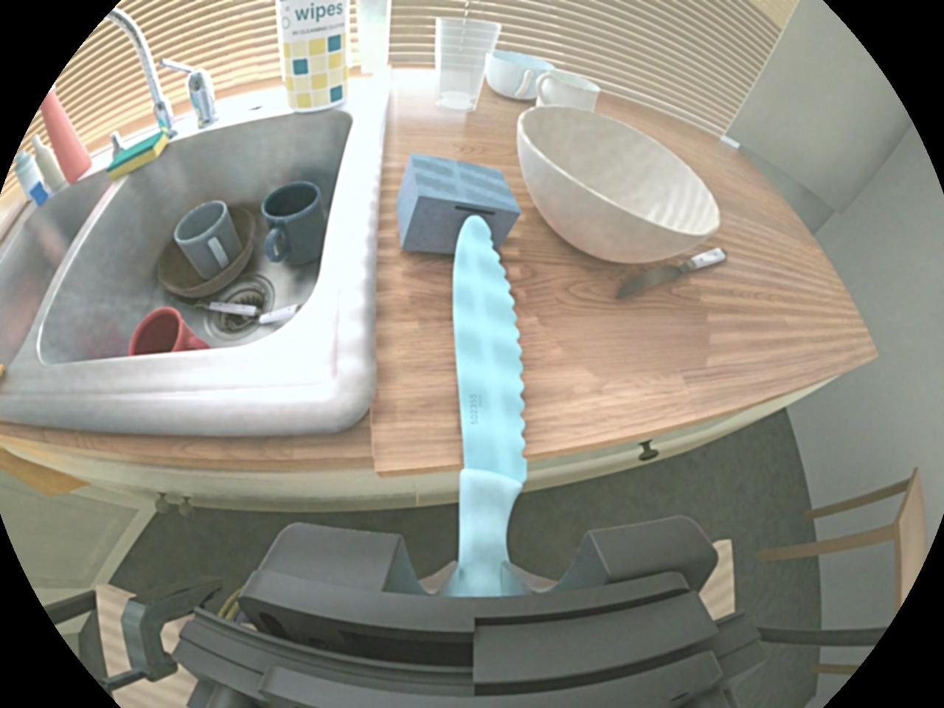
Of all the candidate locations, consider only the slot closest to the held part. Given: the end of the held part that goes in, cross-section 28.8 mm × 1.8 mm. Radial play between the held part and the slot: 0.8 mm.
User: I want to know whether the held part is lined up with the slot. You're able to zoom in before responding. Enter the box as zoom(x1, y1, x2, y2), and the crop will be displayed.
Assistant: zoom(420, 190, 620, 390)
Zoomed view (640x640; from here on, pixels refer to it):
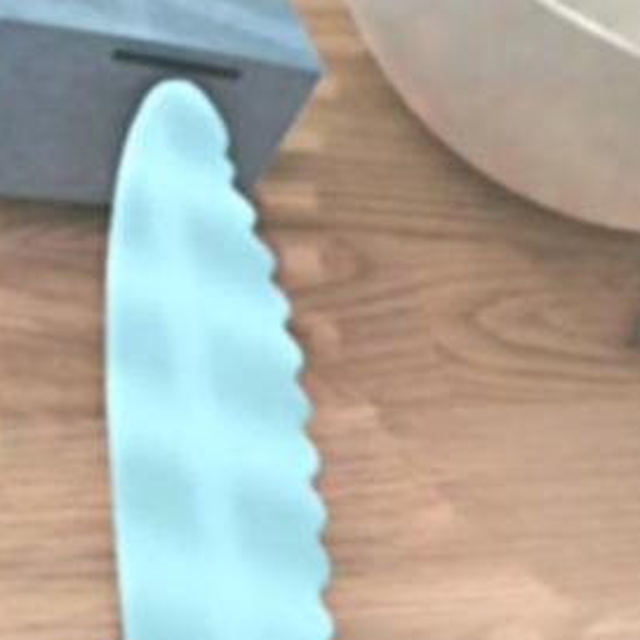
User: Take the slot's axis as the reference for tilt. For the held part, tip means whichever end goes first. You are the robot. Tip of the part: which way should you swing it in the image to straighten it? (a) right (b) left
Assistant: b
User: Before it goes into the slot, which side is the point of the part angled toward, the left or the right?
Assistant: It's angled toward the right.
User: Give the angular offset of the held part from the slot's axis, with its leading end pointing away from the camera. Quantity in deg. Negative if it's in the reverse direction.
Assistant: -2.3
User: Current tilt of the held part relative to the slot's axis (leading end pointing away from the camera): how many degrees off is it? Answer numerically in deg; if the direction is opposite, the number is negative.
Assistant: -2.3
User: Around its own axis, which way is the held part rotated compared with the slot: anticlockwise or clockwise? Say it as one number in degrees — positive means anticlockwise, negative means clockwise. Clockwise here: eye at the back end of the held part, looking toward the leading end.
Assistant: -0.1
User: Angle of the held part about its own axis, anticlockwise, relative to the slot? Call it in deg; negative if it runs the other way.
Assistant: -0.1
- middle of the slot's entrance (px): [178, 65]
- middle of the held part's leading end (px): [182, 83]
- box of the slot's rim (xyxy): [111, 49, 242, 80]
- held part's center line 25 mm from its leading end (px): [185, 174]
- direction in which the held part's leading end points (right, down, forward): [-0.02, -0.93, 0.36]
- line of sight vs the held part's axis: 46.2°
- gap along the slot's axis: 5.8 mm
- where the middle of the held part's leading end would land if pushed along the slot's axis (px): [176, 65]
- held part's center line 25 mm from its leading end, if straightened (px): [211, 165]
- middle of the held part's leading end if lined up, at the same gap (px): [184, 82]
